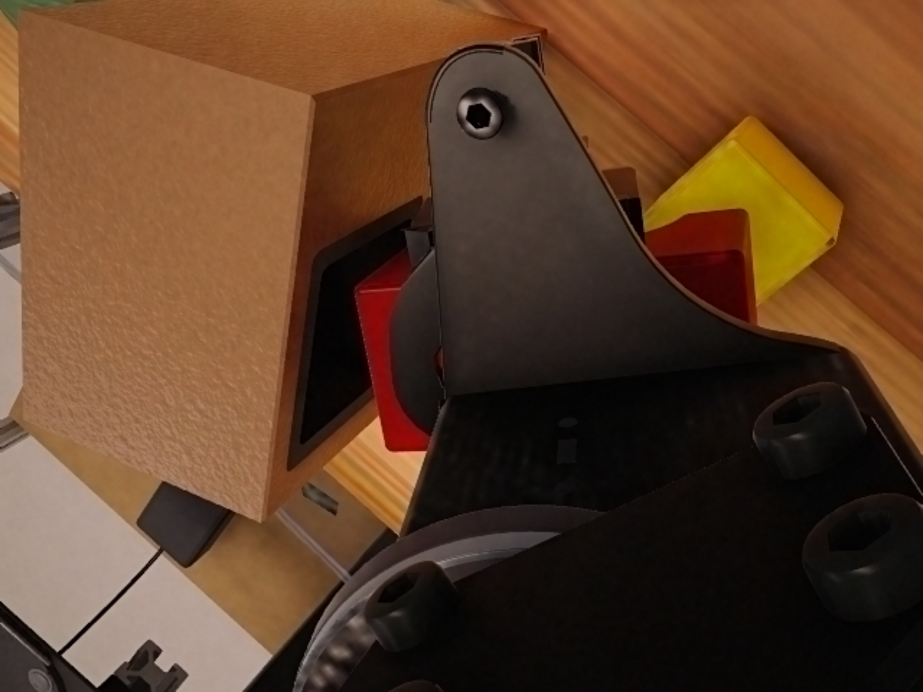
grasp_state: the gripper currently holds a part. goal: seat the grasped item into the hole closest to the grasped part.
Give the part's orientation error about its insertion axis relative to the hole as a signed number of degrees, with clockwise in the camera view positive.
2°
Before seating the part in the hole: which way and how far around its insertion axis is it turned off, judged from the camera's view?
clockwise 2°
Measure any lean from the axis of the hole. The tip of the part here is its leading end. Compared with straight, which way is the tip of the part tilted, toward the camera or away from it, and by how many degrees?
Away from the camera, 5°
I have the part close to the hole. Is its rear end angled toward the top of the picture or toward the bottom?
Top
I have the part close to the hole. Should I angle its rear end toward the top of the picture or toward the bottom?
Bottom
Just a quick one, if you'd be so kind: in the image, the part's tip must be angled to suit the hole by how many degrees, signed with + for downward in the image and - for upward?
-22°
